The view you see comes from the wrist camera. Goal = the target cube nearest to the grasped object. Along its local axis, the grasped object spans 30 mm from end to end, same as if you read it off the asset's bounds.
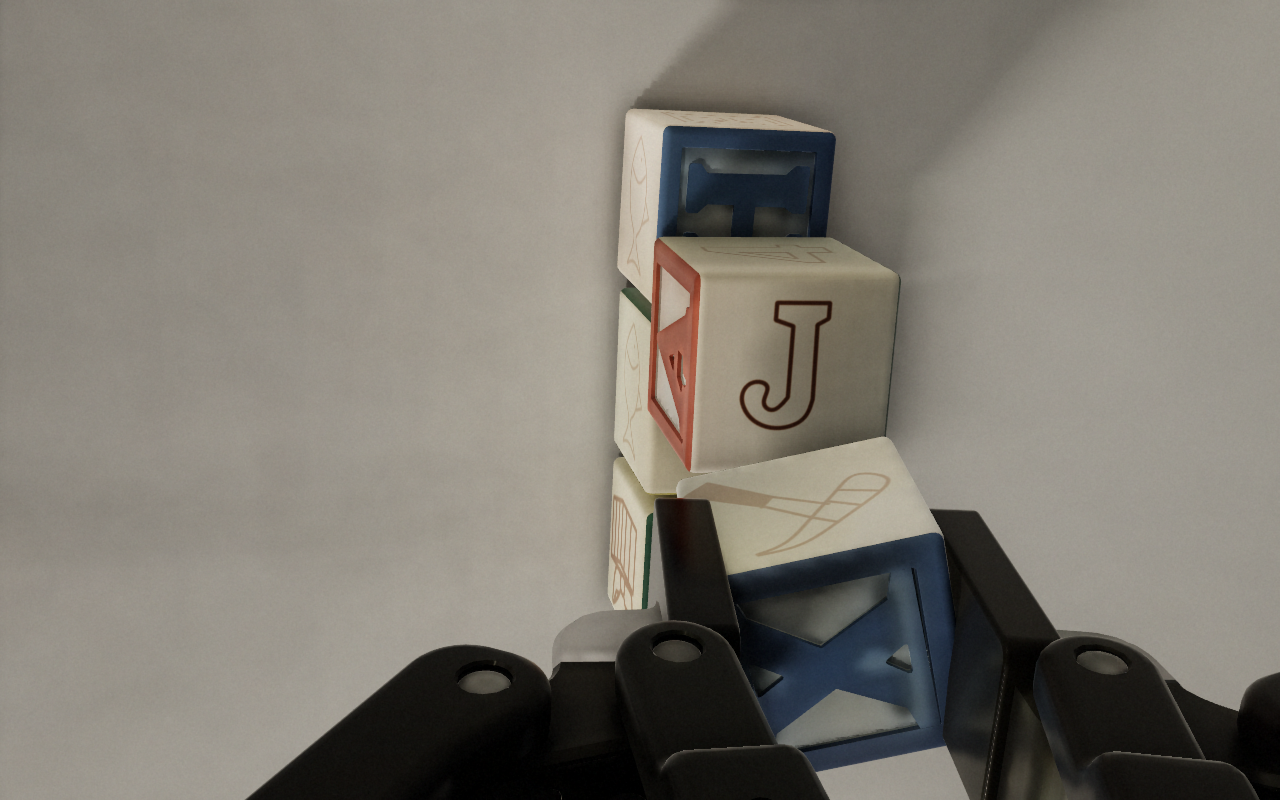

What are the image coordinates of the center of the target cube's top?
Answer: (731, 453)

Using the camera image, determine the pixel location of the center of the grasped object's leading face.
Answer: (800, 549)

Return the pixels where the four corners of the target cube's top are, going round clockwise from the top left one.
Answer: (648, 411), (817, 406), (810, 492), (645, 499)

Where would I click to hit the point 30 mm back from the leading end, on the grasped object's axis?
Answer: (838, 665)

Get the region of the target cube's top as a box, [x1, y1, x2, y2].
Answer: [645, 406, 817, 499]

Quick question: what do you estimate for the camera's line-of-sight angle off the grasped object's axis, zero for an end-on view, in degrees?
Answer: 28°

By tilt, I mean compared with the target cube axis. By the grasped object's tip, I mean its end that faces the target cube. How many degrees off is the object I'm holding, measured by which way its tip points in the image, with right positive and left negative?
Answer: 10°

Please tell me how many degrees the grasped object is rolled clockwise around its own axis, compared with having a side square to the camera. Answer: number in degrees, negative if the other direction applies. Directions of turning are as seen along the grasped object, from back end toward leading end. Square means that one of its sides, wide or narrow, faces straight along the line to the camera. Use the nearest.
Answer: 6

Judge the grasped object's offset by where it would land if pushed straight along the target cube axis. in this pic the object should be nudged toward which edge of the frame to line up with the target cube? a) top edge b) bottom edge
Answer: b

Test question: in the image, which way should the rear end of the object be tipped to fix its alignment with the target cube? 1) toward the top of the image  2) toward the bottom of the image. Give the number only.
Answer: 1

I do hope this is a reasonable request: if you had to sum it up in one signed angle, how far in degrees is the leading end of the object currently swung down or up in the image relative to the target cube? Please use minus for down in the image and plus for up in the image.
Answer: +3°

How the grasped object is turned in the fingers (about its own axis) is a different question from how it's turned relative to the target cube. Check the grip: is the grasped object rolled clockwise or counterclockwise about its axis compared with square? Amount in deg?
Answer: counterclockwise, 15°

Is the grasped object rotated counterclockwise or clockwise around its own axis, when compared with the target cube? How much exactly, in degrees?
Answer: counterclockwise, 15°
